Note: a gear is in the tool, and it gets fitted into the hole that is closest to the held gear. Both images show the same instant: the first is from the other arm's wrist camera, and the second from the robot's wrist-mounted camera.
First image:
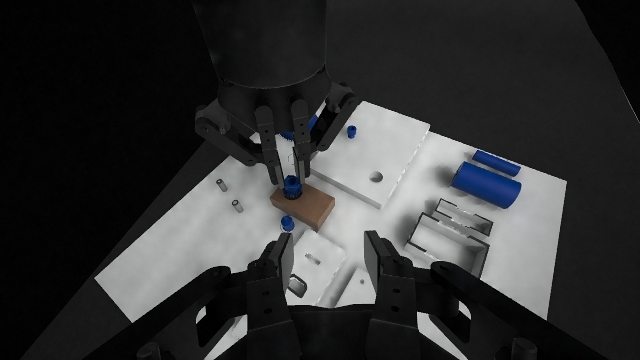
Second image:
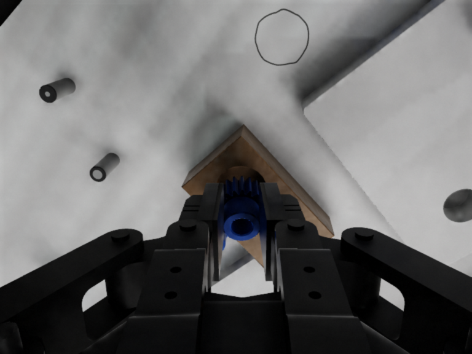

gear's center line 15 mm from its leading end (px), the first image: (291, 183)
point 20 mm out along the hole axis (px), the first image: (289, 181)
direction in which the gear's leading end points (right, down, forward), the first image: [-0.08, 0.44, 0.90]
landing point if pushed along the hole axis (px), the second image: (241, 190)
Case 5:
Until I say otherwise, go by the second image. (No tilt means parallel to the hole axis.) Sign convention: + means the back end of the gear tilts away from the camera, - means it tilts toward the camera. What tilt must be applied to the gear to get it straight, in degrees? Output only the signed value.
-10
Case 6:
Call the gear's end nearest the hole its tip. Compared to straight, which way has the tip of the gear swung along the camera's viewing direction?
Toward the camera
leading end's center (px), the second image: (240, 196)
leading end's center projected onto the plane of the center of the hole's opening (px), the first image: (292, 191)
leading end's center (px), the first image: (292, 189)
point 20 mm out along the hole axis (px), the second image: (237, 210)
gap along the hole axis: 5.8 mm
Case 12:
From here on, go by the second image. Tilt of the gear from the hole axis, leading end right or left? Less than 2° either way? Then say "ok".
left
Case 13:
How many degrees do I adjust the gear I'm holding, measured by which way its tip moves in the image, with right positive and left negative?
6°
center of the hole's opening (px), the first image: (292, 191)
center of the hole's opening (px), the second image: (241, 189)
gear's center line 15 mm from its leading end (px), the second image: (241, 218)
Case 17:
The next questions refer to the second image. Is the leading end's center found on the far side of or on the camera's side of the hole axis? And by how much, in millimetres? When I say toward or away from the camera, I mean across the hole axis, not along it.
0.5 mm to the far side
